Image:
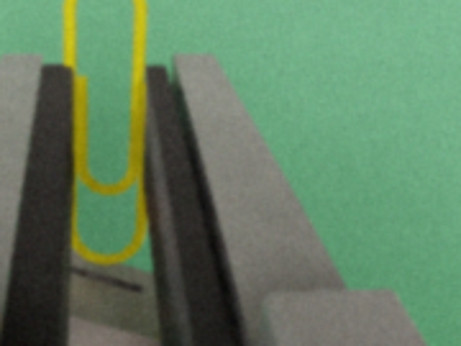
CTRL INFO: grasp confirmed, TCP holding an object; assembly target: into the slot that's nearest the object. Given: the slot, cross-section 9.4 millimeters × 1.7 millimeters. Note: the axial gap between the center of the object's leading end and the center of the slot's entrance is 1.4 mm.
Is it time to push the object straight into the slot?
No. Swing the object's back end 13 degrees right and 8 degrees to the far side, pivoting on its leading end. Twist it 5 degrees clockwise, as seen from its back end. Move the object 0.05 cm to the near side. Then push it straight in.

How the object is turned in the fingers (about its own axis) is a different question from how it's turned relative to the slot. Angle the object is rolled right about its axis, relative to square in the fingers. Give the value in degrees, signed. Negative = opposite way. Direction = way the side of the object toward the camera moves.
-3
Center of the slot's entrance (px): [104, 279]
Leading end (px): [105, 264]
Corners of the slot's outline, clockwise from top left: [64, 263], [146, 287], [145, 294], [62, 270]
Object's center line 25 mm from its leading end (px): [109, 43]
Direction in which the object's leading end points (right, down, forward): [-0.01, 0.89, 0.46]
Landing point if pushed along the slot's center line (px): [102, 276]
